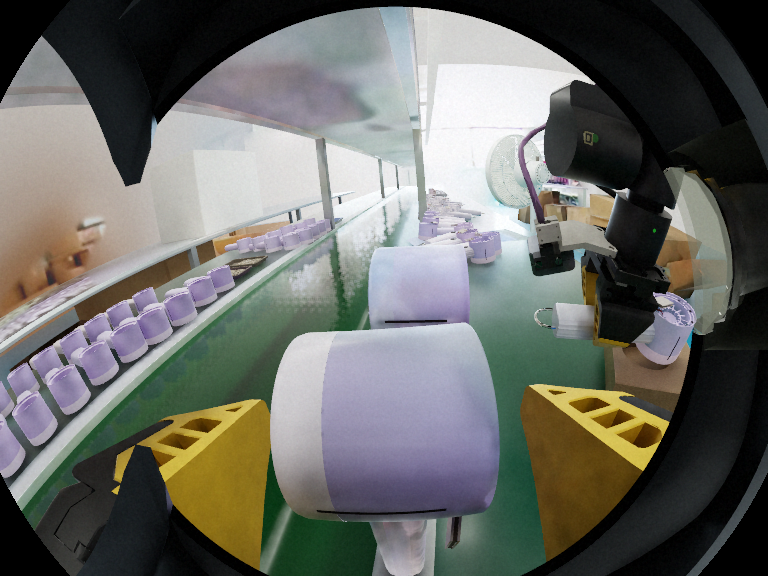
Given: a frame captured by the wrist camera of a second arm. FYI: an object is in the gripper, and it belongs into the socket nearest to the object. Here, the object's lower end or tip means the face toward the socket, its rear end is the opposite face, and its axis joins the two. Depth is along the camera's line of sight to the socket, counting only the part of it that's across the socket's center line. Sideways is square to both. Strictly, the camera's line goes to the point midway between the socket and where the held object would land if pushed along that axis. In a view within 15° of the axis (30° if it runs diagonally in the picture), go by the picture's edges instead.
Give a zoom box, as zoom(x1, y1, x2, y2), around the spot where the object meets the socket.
zoom(590, 270, 710, 390)
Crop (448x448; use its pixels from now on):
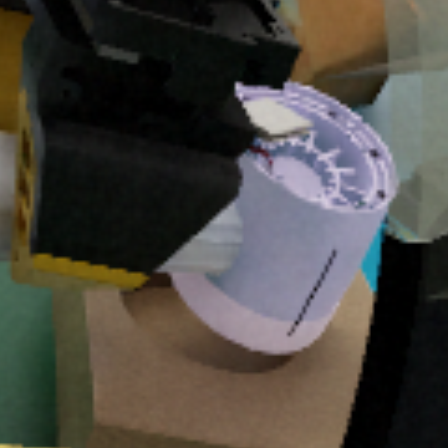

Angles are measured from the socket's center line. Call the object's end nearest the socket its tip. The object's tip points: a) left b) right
a

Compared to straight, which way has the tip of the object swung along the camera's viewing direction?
Away from the camera
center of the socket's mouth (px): (211, 308)
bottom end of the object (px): (246, 281)
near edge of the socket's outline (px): (191, 360)
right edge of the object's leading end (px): (324, 324)
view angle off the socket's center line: 62°
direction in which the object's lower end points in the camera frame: [0.15, 0.84, 0.53]
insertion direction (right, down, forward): [0.09, 0.93, 0.36]
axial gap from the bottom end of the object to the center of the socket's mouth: 11.2 mm
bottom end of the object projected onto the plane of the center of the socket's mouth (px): (236, 312)
